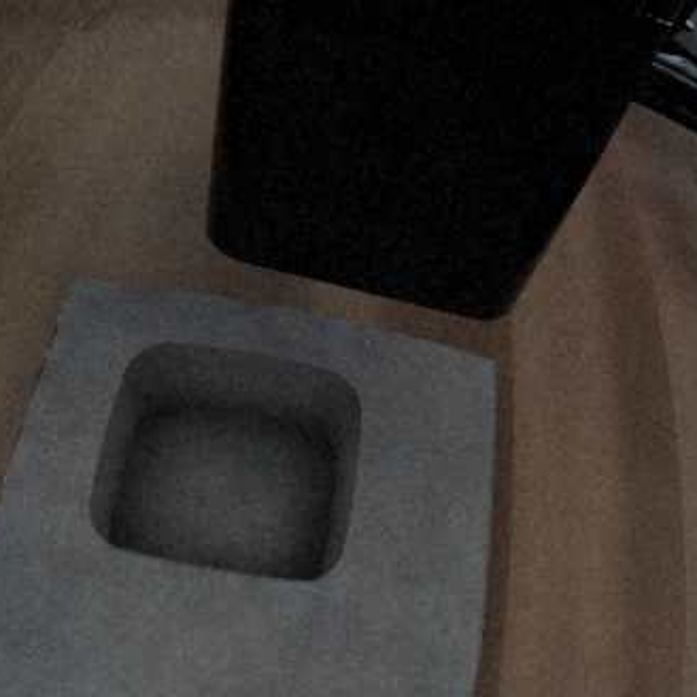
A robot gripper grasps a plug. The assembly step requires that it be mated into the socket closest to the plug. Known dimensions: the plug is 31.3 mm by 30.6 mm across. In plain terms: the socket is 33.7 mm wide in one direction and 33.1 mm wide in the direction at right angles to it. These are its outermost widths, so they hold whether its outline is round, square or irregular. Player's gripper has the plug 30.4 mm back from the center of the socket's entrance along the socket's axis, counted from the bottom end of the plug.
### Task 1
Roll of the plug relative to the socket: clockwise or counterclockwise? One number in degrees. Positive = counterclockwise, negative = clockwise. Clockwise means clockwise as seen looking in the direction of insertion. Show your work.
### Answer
Across its bottom, its midline runs from (216, 181) to (505, 252)
Matched to the socket, that would run from (216, 180) to (505, 252)
So it's rolled about 0°
Answer: 0
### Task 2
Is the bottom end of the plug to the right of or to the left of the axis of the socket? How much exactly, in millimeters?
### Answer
Right, 9.0 mm
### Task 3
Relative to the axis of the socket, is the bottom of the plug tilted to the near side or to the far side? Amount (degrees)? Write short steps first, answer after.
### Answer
If it were straight, the plug would be seen about 50° from end-on
It's seen about 59° from end-on
Its rear end leans 59 - 50 = 9° to the far side, so its bottom points to the near side
Answer: Near side, 9°
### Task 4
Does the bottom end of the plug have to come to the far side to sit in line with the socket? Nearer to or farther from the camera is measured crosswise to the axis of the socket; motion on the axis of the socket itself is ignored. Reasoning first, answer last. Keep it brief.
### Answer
Bottom at (365, 210), socket at (230, 450)
Gap along the axis ≈ 30.4 mm
Pushed straight in, it lands at (318, 363)
Its miss has a component of 104.6 px to the far side
Scale that way ≈ 6.11 px/mm
Offset = 104.6 / 6.11 = 17.1 mm
Answer: No
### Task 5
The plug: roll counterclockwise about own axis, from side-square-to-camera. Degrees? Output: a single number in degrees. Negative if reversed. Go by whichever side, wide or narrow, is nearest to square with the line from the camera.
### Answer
7
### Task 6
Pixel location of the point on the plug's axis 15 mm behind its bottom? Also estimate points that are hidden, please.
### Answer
(402, 91)
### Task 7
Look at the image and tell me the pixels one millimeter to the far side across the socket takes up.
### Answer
6.7
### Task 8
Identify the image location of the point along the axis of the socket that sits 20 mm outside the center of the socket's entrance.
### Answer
(240, 365)
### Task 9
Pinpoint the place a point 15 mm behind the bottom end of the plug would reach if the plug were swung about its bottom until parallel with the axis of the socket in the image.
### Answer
(398, 100)
